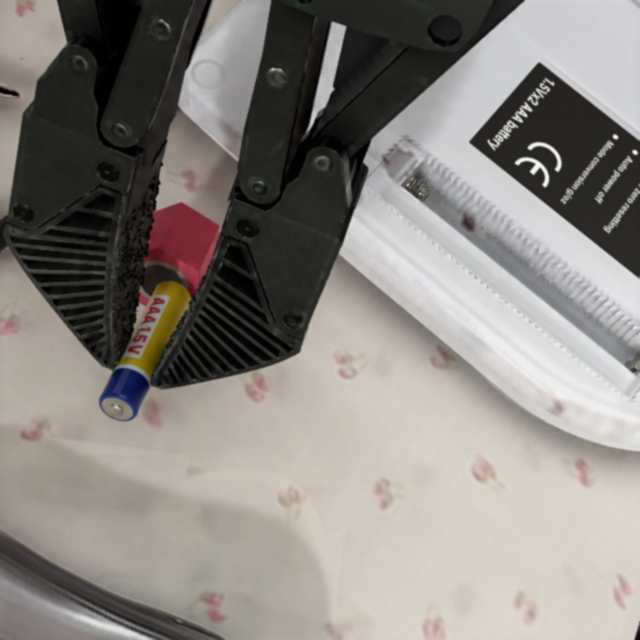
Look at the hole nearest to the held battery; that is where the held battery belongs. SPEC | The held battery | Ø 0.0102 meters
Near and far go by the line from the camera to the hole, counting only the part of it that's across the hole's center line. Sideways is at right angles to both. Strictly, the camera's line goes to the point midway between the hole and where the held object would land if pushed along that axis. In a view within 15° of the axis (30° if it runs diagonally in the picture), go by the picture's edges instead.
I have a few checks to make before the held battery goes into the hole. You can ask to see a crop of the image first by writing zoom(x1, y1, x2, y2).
zoom(80, 220, 270, 410)
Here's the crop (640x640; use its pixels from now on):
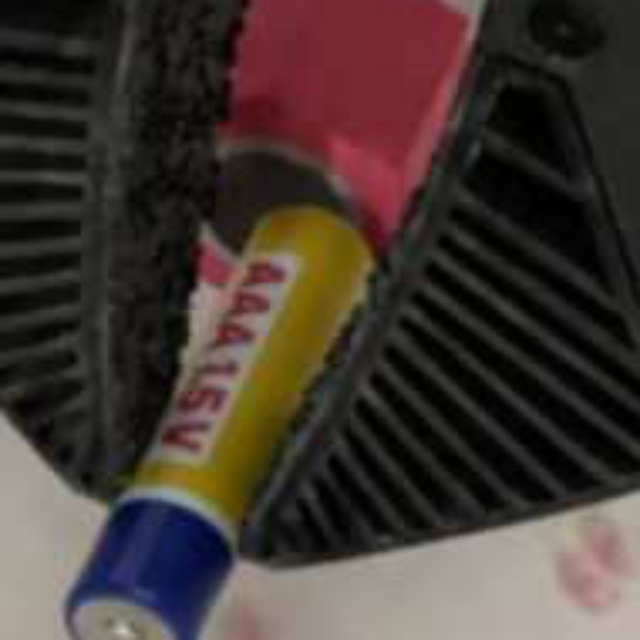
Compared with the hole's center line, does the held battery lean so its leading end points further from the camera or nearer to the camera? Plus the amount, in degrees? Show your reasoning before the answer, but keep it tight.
If it were straight, the held battery would be seen about 43° from end-on
It's seen about 47° from end-on
Its tail end leans 47 - 43 = 4° further from the camera, so its leading end points nearer to the camera
Answer: Nearer, 4 deg
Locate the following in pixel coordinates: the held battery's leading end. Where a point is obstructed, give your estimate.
[316, 247]
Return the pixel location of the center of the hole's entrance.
[273, 213]
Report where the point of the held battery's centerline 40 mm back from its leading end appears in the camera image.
[142, 601]
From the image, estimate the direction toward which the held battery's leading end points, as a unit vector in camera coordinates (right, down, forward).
[0.22, -0.67, 0.71]
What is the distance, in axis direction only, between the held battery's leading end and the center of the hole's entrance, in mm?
2.4 mm
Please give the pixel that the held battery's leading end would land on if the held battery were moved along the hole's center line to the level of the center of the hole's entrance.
[325, 229]
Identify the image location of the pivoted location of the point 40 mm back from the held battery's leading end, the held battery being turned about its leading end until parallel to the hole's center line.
[156, 587]
